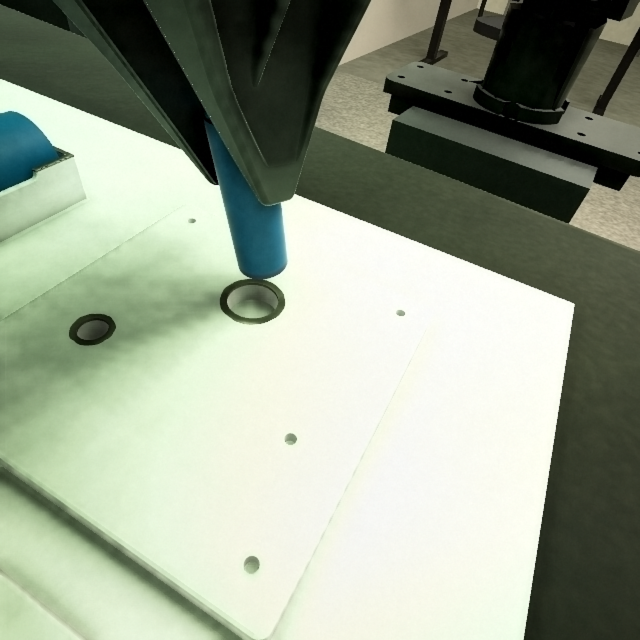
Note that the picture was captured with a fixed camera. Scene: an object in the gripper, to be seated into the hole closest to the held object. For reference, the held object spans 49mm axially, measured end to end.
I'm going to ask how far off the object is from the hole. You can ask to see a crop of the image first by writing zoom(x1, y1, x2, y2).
zoom(150, 120, 390, 360)
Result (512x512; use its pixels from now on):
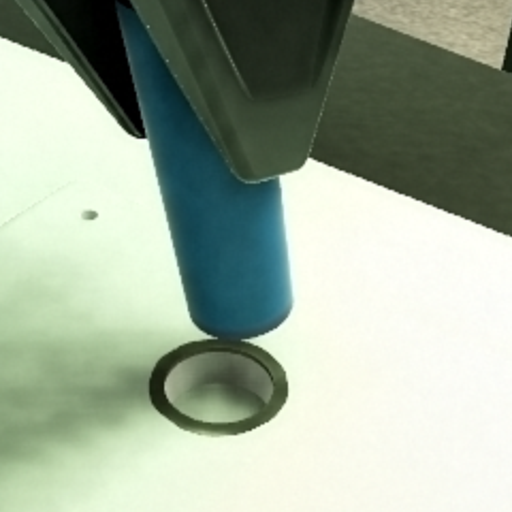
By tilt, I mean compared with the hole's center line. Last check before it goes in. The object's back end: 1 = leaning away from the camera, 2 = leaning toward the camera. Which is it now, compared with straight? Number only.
2
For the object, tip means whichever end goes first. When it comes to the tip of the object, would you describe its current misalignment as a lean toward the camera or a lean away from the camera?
Away
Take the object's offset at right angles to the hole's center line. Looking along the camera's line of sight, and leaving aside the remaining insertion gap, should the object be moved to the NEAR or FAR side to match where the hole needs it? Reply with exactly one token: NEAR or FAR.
NEAR
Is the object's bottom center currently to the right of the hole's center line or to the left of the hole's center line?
Right
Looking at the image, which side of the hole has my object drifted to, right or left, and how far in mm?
Right, 3.2 mm
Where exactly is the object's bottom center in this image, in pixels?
(241, 305)
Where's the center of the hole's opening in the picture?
(219, 383)
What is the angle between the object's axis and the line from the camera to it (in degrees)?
48°
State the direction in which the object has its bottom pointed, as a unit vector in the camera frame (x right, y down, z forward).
[0.03, 0.64, 0.76]
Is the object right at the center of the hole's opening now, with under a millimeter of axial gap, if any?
No
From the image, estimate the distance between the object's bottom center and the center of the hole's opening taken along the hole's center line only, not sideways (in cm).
1.25 cm
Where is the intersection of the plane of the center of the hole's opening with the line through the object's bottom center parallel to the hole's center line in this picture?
(240, 365)
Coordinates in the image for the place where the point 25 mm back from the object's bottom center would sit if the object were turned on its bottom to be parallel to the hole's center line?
(245, 157)
